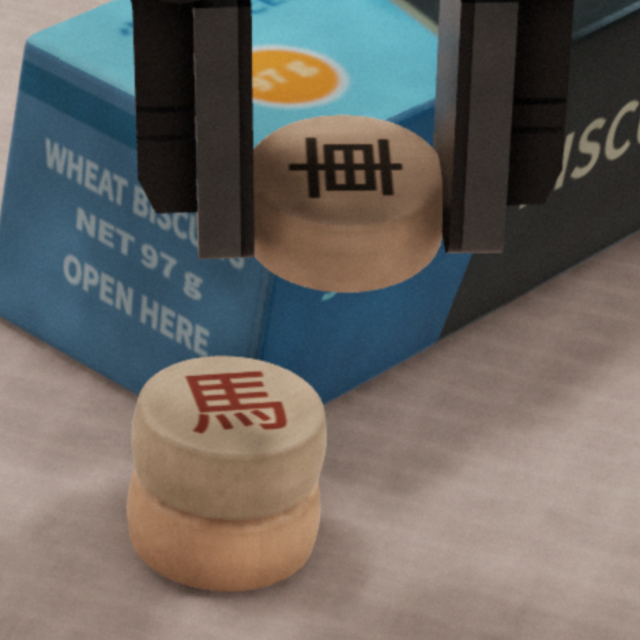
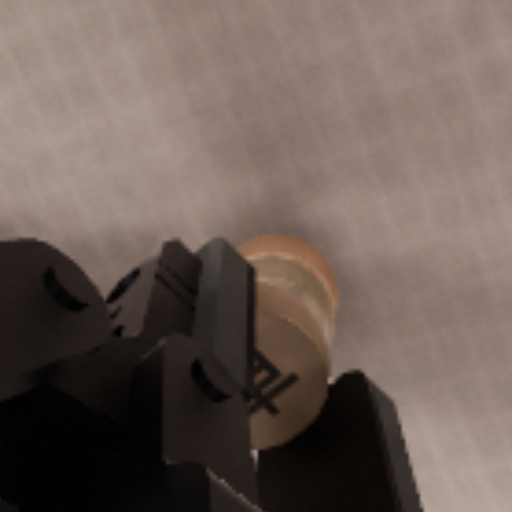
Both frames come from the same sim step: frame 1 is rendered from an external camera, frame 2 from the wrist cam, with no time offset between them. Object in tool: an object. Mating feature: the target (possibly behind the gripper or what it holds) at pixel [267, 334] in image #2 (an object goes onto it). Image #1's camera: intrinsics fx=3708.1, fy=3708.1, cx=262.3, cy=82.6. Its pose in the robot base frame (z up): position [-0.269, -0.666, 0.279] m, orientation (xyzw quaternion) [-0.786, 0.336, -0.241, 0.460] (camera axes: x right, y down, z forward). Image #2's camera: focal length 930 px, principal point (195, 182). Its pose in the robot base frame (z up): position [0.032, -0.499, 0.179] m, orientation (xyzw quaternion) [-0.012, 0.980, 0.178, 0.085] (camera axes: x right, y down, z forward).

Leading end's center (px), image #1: (343, 237)
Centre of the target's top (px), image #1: (231, 402)
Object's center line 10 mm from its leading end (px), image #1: (345, 170)
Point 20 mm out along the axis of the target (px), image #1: (242, 269)
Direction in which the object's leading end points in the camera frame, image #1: [-0.01, 0.83, 0.55]
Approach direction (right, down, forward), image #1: [-0.07, 0.89, 0.46]
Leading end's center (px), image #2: (245, 347)
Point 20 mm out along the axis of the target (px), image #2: (255, 391)
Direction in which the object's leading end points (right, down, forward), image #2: [0.05, -0.33, 0.94]
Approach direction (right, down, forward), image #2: [0.17, -0.35, 0.92]
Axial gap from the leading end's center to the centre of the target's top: 31 mm
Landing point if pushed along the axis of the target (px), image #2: (265, 263)
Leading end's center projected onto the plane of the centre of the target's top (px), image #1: (323, 448)
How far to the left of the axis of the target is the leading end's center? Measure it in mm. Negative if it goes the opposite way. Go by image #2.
3
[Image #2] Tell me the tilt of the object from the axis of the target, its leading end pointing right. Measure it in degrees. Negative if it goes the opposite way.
-6
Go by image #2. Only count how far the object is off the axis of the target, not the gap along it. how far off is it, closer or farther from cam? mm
closer, 15 mm
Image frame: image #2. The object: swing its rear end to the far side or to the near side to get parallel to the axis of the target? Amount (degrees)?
3 degrees to the far side
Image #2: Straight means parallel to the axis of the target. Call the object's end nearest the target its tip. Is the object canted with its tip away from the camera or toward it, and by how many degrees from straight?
Tip away from the camera, 3°
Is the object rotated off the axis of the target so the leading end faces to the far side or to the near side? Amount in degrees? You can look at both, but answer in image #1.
6 degrees to the far side
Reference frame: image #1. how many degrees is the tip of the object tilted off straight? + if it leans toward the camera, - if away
-6°
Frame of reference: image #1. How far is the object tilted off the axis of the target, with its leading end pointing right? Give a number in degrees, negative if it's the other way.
3
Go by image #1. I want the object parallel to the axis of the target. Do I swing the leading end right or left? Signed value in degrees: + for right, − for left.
-3
